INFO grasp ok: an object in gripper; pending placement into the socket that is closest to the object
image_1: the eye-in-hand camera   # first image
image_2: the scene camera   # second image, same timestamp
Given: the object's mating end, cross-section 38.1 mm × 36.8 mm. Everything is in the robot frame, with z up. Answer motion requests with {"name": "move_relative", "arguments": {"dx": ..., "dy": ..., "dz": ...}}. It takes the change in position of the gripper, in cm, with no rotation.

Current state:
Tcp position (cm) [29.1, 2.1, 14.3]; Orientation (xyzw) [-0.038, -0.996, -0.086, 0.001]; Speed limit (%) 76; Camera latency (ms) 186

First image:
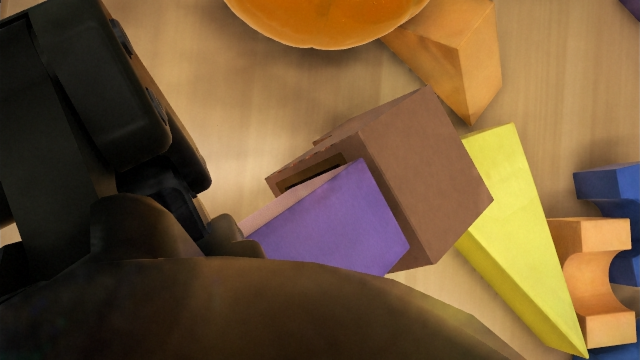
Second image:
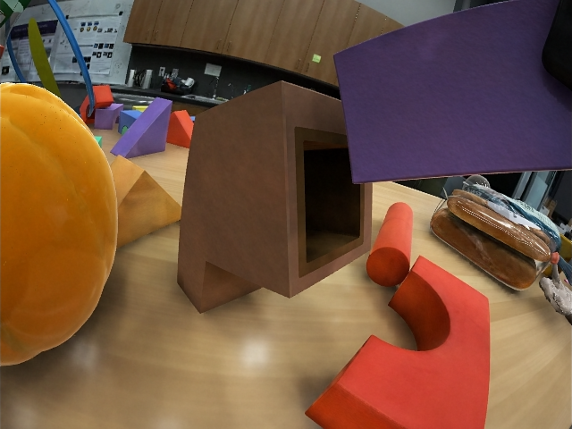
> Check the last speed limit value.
76%

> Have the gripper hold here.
{"name": "move_relative", "arguments": {"dx": 0.0, "dy": 0.0, "dz": 0.0}}
